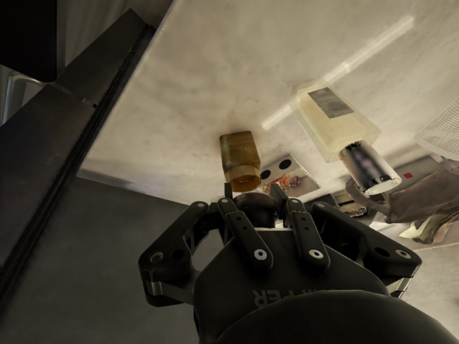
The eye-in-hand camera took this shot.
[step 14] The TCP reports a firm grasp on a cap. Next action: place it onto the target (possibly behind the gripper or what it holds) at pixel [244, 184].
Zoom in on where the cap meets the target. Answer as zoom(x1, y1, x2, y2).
zoom(200, 130, 300, 230)
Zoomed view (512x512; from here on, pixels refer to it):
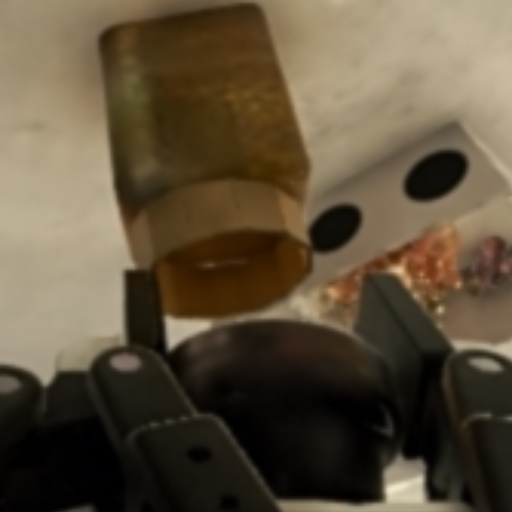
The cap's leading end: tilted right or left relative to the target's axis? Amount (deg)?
Right, 8°
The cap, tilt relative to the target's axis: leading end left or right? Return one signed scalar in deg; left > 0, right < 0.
-8
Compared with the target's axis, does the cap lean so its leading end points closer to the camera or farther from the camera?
Farther
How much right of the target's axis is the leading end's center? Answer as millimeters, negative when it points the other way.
3.4
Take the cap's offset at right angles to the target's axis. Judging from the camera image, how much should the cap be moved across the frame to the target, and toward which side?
3.4 mm toward the left
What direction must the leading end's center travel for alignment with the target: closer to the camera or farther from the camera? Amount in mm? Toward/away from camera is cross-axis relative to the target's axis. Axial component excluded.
Farther, 5.0 mm
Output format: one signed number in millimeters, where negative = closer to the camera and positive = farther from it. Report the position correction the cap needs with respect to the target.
5.0
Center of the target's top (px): (227, 278)
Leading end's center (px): (269, 381)
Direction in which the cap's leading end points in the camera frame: [0.04, -0.69, 0.72]
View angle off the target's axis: 61°
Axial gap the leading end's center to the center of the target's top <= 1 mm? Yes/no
No
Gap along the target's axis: 27.1 mm
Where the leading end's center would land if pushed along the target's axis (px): (240, 263)
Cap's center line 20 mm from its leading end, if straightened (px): (294, 485)
